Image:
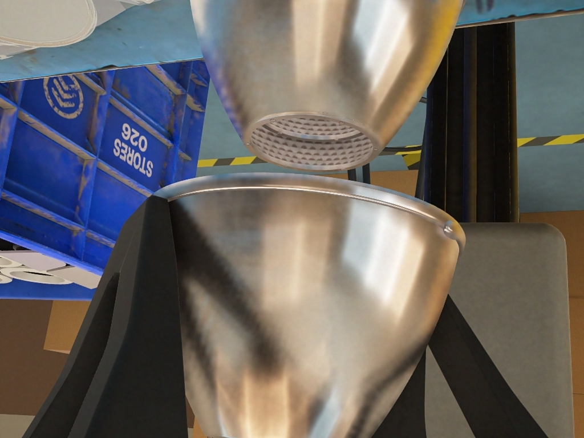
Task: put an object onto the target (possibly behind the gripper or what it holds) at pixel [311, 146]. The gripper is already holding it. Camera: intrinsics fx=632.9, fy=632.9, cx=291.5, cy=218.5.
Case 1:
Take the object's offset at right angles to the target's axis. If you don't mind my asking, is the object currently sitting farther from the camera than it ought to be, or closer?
farther
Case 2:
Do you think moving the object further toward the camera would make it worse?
No
